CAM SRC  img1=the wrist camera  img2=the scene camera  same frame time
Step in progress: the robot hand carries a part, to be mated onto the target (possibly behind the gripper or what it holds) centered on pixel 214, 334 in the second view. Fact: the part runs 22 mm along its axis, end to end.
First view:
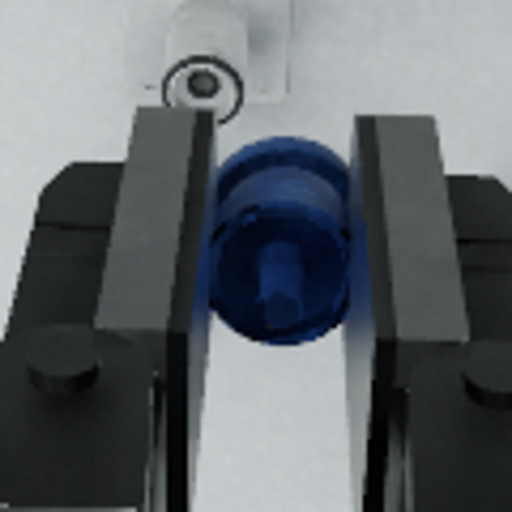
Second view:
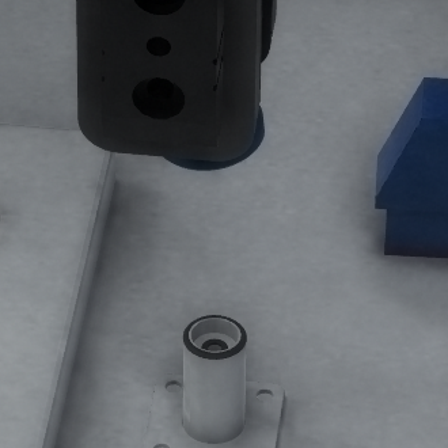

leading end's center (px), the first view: (283, 207)
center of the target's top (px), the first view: (202, 93)
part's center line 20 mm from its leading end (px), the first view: (281, 300)
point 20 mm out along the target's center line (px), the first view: (193, 191)
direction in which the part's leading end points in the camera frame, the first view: [0.01, -0.35, 0.94]
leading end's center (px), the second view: (209, 138)
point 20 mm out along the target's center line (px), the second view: (217, 216)
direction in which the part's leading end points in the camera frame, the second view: [0.12, 0.77, 0.62]
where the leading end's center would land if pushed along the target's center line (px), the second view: (205, 292)
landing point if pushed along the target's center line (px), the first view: (285, 77)
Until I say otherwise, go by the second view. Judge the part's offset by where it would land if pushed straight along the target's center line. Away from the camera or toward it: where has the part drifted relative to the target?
Away from it
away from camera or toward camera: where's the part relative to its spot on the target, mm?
away from camera, 8.4 mm
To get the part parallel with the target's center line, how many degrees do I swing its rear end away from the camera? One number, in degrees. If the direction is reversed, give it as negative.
-0.7
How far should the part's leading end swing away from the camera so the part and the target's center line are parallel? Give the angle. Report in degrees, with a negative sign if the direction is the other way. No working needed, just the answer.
0.7
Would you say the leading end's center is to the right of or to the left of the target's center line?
left
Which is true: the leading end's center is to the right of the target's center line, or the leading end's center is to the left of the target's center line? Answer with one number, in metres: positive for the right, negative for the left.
-0.0012
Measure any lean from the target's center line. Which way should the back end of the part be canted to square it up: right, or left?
It should be canted right.
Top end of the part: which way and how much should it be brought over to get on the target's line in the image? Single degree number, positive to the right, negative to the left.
7.7°
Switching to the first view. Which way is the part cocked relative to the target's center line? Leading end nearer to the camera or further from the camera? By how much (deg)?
further, 7.7 degrees
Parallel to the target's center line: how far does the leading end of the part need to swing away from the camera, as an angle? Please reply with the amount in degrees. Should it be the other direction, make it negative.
-7.7
